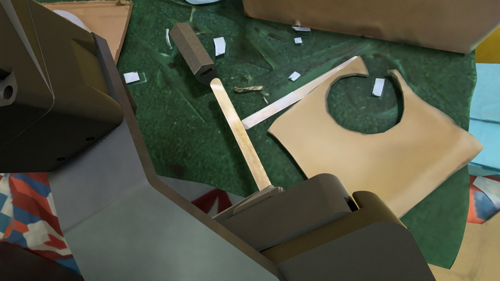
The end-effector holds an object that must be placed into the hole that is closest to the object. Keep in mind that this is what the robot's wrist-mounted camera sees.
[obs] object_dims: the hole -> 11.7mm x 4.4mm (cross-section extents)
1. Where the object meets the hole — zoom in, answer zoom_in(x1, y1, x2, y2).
zoom_in(160, 30, 260, 130)
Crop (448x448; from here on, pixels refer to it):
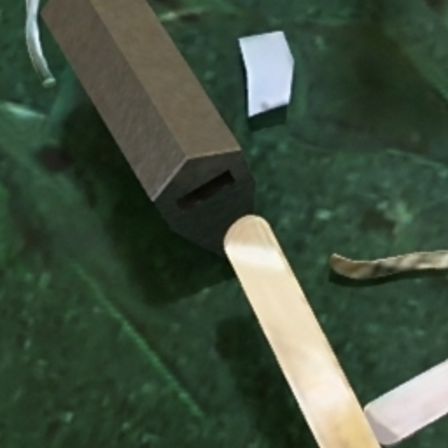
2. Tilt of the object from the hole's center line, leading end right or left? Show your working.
Leading end at x=239, y=223
30 mm back along its center line: x=304, y=359
If it were straight, that would be at x=320, y=351
The difference has a component of 17.4 px left
At about 5.78 px/mm, that's 17.4 / 5.78 = 3.0 mm
Its tail end leans asin(3.0 / 30) = 6° that way, so its leading end points right
Final answer: Right
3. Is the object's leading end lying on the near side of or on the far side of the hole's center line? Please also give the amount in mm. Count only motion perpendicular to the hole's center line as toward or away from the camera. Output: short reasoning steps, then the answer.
Leading end at x=239, y=223, hole at x=205, y=191
Gap along the axis ≈ 10.4 mm
Pushed straight in, it lands at x=213, y=181
Its miss has a component of 4.5 px to the near side
Scale that way ≈ 3.32 px/mm
Offset = 4.5 / 3.32 = 1.4 mm
Final answer: 1.4 mm to the near side
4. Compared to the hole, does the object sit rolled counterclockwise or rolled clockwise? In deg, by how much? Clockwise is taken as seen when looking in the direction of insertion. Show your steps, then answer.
Across its leading end, its midline runs from x=224, y=235 to x=255, y=210
Matched to the hole, that would run from x=221, y=232 to x=258, y=214
So it's rolled about 23° counterclockwise
Final answer: 23 deg counterclockwise
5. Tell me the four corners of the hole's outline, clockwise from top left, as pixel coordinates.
x=174, y=201, x=229, y=168, x=236, y=181, x=182, y=213
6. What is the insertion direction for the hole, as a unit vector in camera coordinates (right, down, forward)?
[-0.51, -0.82, 0.28]
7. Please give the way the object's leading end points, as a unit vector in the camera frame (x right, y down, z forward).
[-0.42, -0.86, 0.30]
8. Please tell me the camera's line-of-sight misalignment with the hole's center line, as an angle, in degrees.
55
